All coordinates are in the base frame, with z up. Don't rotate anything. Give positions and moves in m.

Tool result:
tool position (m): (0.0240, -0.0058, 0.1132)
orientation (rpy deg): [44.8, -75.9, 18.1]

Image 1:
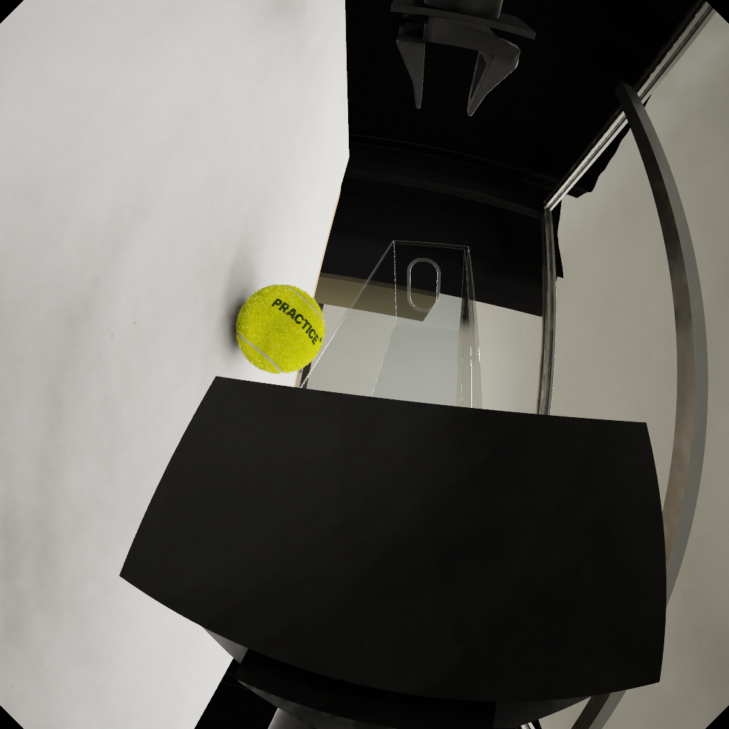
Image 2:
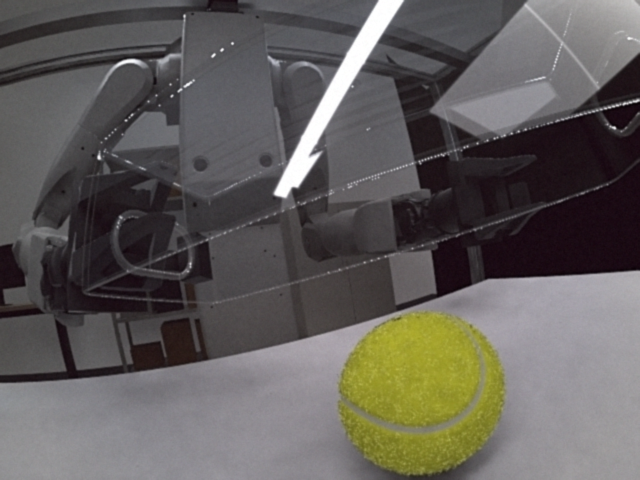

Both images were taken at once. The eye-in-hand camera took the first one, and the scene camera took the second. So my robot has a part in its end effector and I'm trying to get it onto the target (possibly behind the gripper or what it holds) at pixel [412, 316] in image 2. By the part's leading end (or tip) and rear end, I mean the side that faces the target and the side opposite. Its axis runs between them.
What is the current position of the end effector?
(0.0240, -0.0058, 0.1132)

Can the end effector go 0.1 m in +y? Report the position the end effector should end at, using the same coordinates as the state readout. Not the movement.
(0.0240, 0.0942, 0.1132)
